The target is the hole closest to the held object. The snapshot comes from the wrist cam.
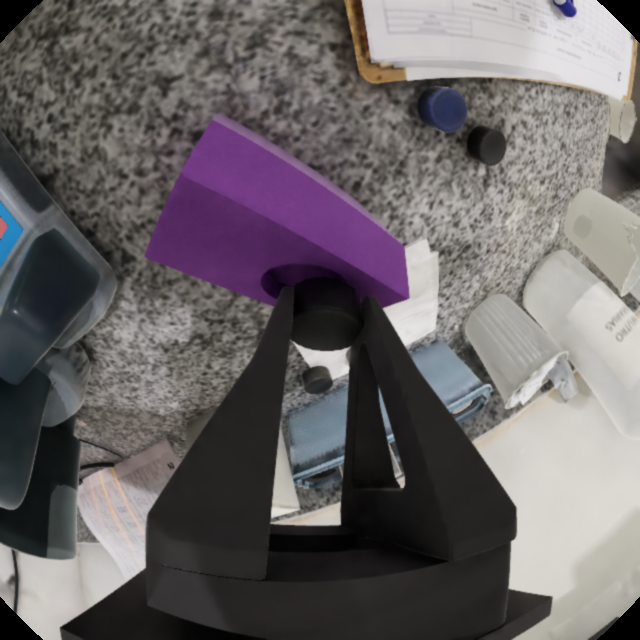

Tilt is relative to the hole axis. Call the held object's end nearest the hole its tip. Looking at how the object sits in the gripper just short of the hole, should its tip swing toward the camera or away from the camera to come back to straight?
Its tip should swing 13.2° toward the camera.
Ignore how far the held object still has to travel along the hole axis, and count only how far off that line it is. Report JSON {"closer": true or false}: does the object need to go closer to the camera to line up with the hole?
{"closer": true}
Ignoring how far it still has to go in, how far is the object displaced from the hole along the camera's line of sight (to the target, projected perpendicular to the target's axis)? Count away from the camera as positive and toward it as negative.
+2 mm
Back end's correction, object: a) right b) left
b
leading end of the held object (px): (323, 301)
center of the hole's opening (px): (305, 287)
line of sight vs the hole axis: 61.5°
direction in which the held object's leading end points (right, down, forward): [0.01, -0.81, 0.58]
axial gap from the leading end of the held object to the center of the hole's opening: 4 mm
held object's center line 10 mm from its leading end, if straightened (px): (322, 328)
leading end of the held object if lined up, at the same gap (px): (304, 297)
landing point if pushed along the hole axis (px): (324, 292)
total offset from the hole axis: 7 mm
